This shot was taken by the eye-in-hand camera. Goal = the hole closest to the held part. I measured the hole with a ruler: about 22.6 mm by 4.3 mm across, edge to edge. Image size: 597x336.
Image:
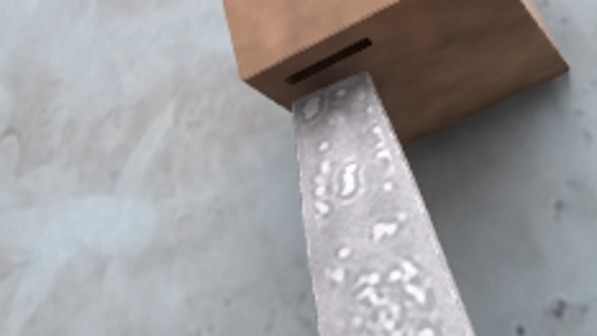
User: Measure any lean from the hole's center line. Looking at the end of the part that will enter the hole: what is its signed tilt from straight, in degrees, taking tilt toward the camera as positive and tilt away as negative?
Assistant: -21°
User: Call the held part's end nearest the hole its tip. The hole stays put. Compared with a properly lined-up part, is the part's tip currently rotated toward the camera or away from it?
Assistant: The tip is rotated 21° away from the camera.
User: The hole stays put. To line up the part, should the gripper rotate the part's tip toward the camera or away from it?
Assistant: Rotate the tip 21° toward the camera.
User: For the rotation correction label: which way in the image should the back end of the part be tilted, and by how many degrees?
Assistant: Right, 2°
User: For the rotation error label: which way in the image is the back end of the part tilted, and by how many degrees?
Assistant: Left, 2°
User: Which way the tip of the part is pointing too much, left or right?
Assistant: It points too much to the right.
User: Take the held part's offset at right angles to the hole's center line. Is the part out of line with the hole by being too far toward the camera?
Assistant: No
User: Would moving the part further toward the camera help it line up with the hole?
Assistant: Yes
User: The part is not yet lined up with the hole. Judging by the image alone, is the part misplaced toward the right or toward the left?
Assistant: Toward the left
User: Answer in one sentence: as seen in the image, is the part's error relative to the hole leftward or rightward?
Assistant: Its error is leftward.
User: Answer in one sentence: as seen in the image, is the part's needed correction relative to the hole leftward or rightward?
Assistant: Its needed correction is rightward.
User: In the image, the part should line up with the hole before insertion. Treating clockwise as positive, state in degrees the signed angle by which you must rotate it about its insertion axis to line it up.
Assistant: -9°
